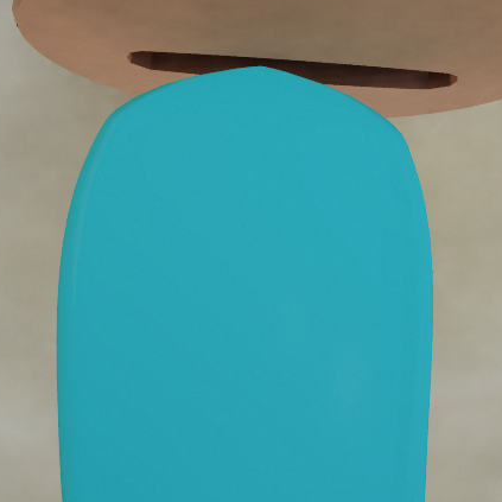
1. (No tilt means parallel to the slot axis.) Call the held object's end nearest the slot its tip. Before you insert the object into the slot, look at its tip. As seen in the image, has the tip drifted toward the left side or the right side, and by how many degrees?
The left side, 2 degrees
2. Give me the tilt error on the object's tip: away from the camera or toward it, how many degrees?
Away from the camera, 16°
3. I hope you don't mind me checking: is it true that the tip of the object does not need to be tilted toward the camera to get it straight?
No
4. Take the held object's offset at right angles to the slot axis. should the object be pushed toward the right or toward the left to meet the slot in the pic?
toward the right
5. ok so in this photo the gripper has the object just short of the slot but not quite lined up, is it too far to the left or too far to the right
too far to the left
